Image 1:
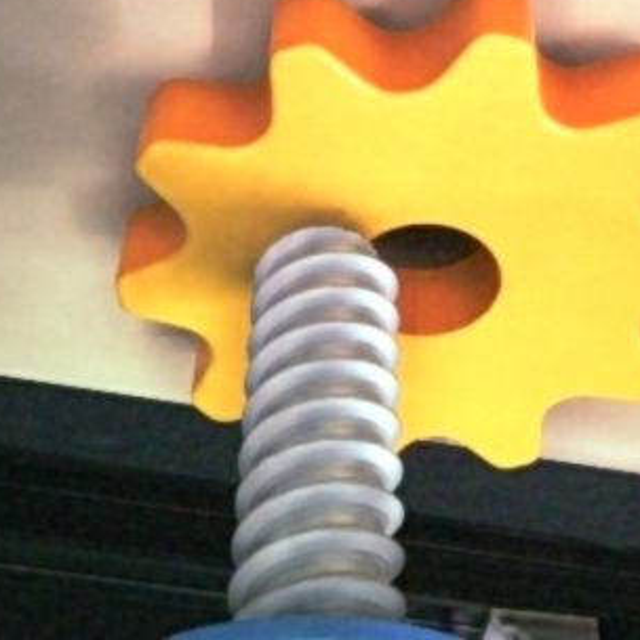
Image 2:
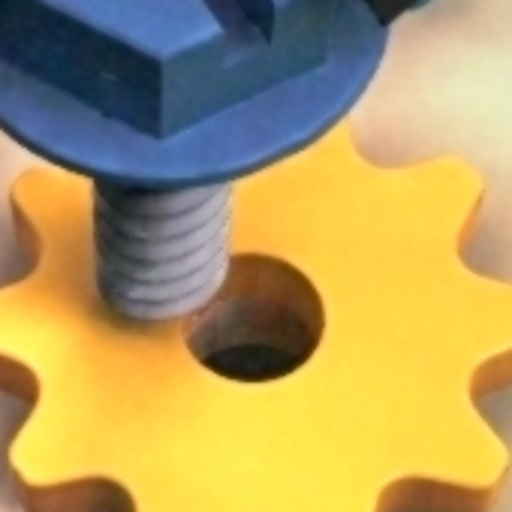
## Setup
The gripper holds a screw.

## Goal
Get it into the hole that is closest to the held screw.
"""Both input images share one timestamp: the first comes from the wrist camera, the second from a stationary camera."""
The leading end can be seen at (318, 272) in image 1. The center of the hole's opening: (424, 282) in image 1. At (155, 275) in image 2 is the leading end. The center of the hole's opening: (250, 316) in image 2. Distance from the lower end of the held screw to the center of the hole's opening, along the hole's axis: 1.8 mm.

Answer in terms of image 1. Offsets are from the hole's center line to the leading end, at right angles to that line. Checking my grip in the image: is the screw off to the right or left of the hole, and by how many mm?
Left, 9.1 mm

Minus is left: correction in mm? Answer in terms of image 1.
9.1 mm

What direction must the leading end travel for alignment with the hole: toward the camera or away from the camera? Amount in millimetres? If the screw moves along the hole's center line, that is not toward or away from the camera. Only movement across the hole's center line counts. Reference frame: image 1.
Away, 2.7 mm

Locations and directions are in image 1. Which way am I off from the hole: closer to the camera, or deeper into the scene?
Closer to the camera.

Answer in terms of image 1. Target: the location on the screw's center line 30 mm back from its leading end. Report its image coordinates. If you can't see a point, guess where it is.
(309, 558)

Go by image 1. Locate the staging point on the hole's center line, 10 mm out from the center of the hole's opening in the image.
(426, 364)

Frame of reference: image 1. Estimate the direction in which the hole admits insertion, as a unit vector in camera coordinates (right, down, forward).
[-0.03, -0.65, 0.76]

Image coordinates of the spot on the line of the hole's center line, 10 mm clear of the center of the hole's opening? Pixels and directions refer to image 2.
(253, 267)

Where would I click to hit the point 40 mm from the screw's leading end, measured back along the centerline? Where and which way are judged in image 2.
(156, 45)

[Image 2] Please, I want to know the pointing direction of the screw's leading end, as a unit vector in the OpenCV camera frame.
[0.12, 0.48, 0.87]

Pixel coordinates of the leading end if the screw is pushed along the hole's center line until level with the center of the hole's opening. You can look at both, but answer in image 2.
(155, 284)

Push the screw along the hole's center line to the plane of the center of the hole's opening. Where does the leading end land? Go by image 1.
(319, 258)

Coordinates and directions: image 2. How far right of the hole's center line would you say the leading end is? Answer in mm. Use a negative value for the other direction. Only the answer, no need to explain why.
-9.0

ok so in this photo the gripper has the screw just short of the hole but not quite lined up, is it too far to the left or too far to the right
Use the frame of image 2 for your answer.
too far to the left
